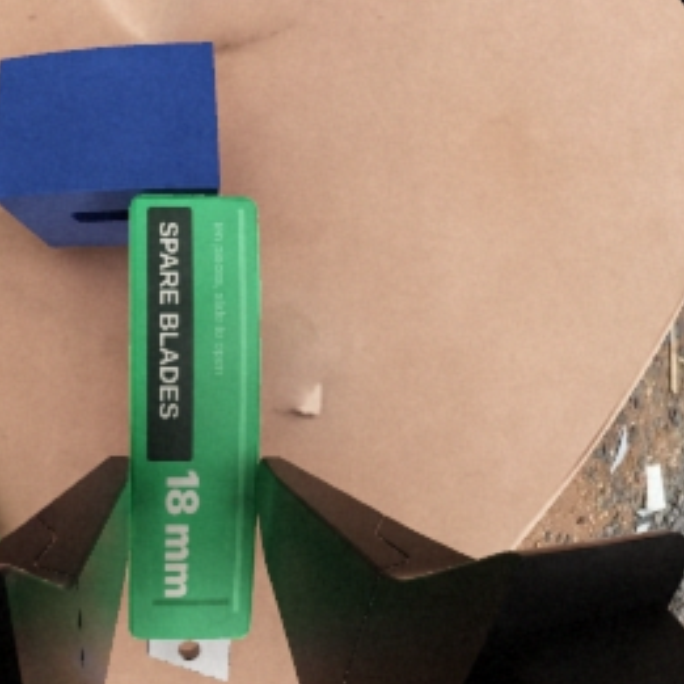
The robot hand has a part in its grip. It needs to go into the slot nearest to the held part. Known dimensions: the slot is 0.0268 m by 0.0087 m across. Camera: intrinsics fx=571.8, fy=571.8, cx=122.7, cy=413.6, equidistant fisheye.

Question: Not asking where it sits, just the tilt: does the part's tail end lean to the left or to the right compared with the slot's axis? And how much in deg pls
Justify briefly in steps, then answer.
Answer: Leading end at (193,198)
50 mm back along its center line: (194,440)
If it were straight, that would be at (194,440)
The difference has a component of 0.1 px to the left
At about 4.93 px/mm, that's 0.1 / 4.93 = 0.0 mm
Its tail end leans asin(0.0 / 50) = 0° that way
=> 0 degrees

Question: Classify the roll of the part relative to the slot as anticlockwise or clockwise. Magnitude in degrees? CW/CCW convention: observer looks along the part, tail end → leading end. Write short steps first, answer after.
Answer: Across its leading end, its midline runs from (131,198) to (254,200)
Matched to the slot, that would run from (132,200) to (254,198)
So it's rolled about 6° clockwise
=> clockwise, 6 degrees

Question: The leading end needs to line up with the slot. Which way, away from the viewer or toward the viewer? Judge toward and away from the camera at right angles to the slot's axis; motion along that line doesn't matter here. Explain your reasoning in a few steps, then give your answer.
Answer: Leading end at (193,198), slot at (129,215)
Gap along the axis ≈ 1.1 mm
Pushed straight in, it lands at (193,193)
Its miss has a component of 21.7 px toward the viewer
Scale that way ≈ 1.32 px/mm
Offset = 21.7 / 1.32 = 16.4 mm
=> away

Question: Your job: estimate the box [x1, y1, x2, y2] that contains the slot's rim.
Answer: [69, 208, 186, 222]
